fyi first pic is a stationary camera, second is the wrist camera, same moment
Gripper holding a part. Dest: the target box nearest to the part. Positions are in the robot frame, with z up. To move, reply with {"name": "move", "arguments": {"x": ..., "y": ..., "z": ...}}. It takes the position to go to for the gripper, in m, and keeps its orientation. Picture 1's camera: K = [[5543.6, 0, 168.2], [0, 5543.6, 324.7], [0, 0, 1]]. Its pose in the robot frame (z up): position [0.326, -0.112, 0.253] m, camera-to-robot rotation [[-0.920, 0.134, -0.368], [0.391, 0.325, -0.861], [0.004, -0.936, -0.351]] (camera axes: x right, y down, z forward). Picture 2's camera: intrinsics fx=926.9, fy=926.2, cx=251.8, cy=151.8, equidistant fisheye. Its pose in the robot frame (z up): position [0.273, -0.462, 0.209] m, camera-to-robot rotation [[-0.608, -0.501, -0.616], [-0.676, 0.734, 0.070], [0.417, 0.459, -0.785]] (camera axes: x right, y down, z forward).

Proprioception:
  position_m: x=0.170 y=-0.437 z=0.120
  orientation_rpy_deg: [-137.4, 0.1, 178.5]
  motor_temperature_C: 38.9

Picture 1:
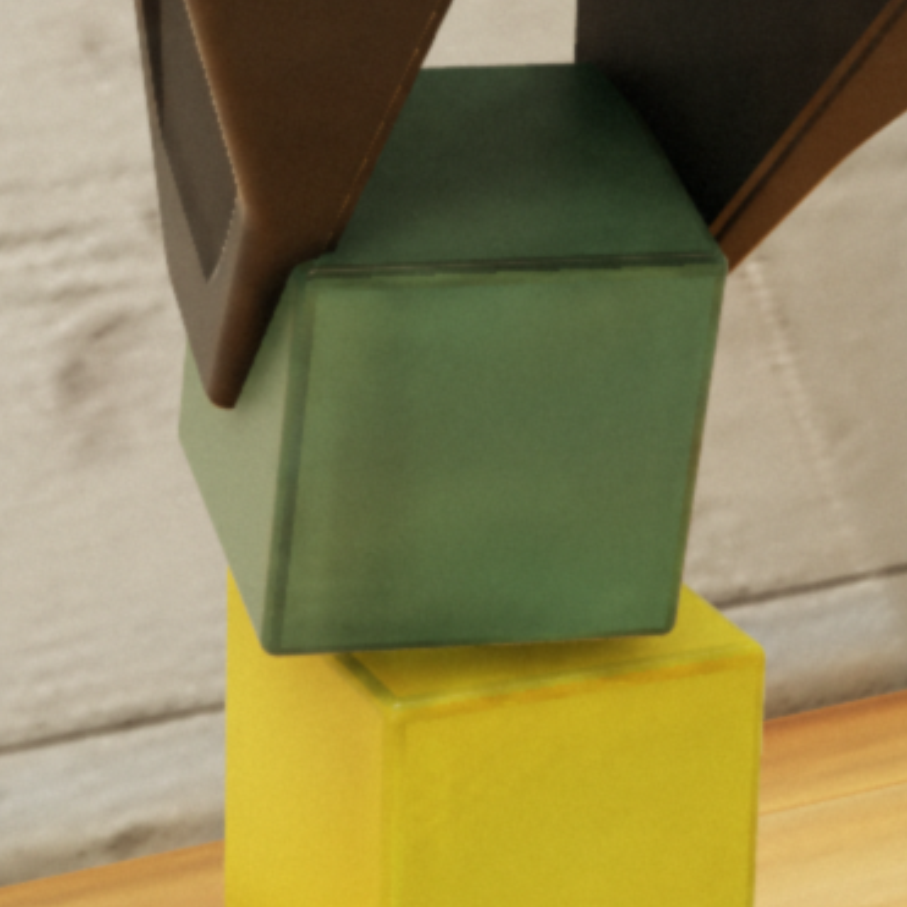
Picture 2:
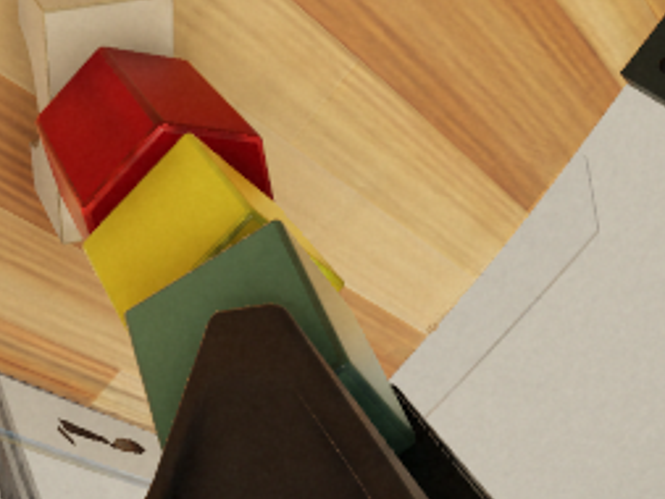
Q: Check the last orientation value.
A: [-137.4, 0.1, 178.5]

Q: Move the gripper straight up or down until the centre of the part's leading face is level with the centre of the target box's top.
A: {"name": "move", "arguments": {"x": 0.170, "y": -0.437, "z": 0.115}}
